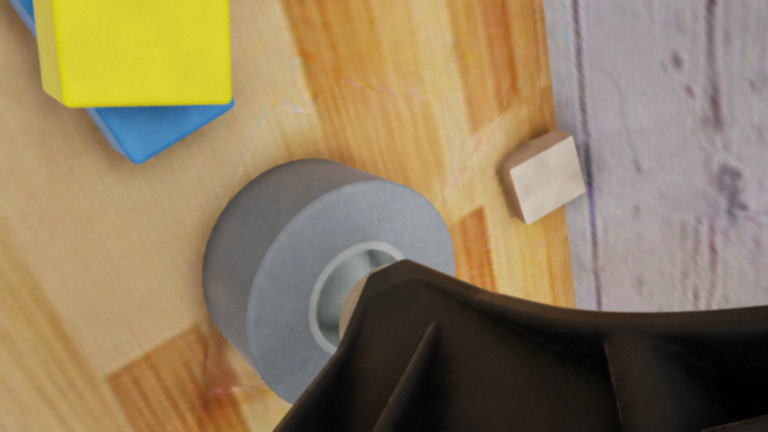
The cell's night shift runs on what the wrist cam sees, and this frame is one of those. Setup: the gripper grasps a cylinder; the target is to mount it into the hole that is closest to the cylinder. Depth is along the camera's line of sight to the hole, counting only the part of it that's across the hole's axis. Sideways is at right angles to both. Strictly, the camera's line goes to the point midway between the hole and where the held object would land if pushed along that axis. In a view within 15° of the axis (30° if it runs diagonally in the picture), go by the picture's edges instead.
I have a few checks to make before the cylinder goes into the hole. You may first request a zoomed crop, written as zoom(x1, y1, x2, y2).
zoom(230, 152, 510, 432)
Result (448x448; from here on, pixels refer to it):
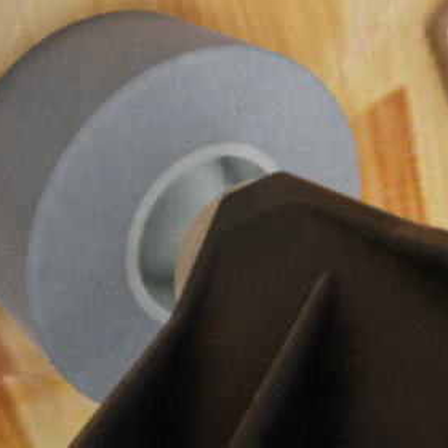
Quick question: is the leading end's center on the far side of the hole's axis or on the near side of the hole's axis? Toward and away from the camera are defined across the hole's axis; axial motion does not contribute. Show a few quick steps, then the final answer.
Leading end at (257, 266), hole at (213, 237)
Gap along the axis ≈ 21.0 mm
Pushed straight in, it lands at (192, 222)
Its miss has a component of 26.0 px to the near side
Scale that way ≈ 4.14 px/mm
Offset = 26.0 / 4.14 = 6.3 mm
Answer: Near side
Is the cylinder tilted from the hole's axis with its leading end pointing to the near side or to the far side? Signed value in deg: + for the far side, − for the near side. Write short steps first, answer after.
Leading end at (257, 266)
10 mm back along its center line: (288, 285)
If it were straight, that would be at (293, 290)
The difference has a component of 6.7 px to the near side
At about 4.45 px/mm, that's 6.7 / 4.45 = 1.5 mm
Its rear end leans asin(1.5 / 10) = 9° that way, so its leading end points to the far side
Answer: 9
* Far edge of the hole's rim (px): (265, 271)
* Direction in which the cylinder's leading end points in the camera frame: [-0.48, -0.15, 0.87]
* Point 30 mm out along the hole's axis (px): (312, 303)
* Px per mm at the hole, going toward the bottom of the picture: 5.4
